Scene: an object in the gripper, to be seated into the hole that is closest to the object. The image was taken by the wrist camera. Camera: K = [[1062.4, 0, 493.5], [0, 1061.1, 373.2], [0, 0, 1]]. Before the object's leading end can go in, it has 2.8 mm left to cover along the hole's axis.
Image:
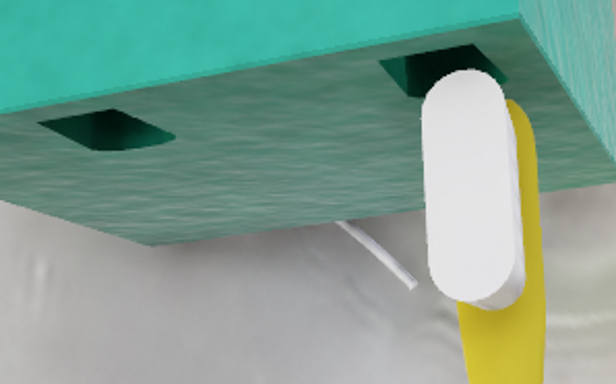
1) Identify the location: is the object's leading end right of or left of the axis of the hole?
right
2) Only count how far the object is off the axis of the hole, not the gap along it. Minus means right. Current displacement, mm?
-3.9 mm
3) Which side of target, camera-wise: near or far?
Near.
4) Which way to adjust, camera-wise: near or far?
Far.
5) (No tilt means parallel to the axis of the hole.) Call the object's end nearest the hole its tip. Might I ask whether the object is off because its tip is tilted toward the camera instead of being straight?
No
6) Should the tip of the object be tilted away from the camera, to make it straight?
No
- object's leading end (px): (476, 88)
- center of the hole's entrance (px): (445, 74)
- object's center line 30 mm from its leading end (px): (490, 312)
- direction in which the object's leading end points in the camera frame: [-0.06, -0.98, 0.21]
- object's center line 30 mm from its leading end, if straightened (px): (492, 318)
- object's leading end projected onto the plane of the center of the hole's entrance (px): (475, 67)
